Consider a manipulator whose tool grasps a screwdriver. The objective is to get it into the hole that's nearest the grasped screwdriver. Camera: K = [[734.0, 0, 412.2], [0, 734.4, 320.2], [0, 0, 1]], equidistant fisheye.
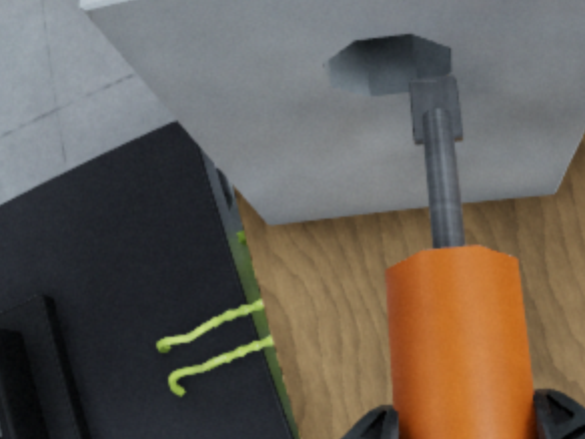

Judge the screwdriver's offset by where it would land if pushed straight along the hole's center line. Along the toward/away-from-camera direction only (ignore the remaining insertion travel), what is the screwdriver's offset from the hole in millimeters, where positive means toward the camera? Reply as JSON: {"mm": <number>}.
{"mm": -2.3}

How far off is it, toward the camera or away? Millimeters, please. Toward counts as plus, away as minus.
-2.3 mm

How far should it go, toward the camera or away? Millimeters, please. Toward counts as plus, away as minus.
+2.3 mm

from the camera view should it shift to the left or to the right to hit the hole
to the left

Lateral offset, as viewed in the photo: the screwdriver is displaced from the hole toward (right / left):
Right

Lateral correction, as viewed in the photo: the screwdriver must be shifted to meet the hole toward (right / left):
Left

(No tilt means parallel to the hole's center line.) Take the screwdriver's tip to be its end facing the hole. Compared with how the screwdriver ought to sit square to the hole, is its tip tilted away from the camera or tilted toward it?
Away from the camera
